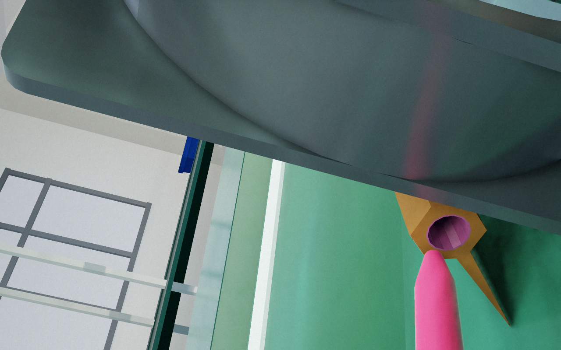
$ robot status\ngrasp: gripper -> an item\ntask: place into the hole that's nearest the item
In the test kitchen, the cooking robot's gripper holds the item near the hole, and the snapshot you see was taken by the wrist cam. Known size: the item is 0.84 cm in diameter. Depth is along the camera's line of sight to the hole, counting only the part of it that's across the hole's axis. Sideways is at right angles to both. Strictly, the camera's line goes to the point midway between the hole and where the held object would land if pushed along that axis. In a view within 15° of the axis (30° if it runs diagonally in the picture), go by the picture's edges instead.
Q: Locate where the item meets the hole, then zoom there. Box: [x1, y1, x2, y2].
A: [290, 140, 500, 350]
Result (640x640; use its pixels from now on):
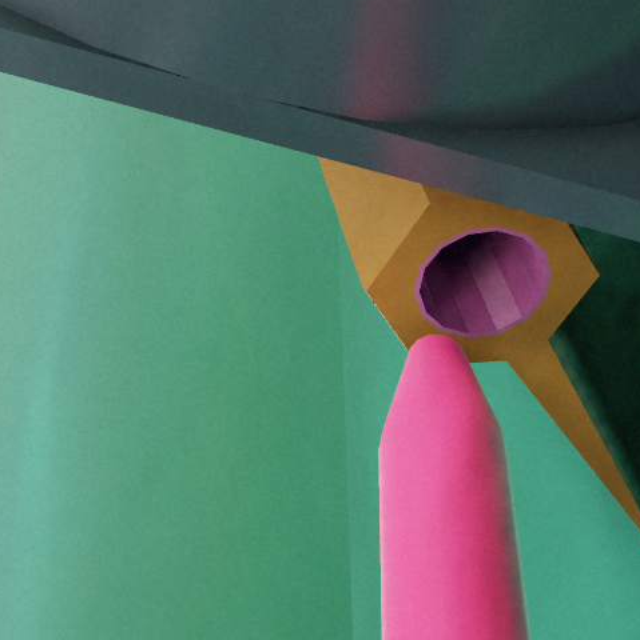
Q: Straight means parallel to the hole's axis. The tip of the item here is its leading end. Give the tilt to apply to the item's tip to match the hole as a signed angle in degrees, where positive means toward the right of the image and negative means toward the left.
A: -9°
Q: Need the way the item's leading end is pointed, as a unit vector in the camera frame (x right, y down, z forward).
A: [0.19, -0.42, 0.89]
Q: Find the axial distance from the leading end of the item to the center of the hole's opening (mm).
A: 5.3 mm
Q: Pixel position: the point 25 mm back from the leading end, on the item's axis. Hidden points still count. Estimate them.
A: (452, 581)
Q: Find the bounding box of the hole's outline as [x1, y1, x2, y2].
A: [420, 232, 545, 332]
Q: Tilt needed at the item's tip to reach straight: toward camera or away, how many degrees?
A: Toward, 9°
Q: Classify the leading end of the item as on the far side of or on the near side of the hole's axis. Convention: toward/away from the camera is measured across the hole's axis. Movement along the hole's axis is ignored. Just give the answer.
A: Far side
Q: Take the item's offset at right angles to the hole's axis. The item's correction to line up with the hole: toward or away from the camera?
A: Toward
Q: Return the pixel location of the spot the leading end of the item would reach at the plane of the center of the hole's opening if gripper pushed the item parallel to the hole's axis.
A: (419, 314)
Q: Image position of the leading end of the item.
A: (436, 357)
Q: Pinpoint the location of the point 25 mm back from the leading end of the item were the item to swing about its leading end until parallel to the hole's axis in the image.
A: (534, 613)
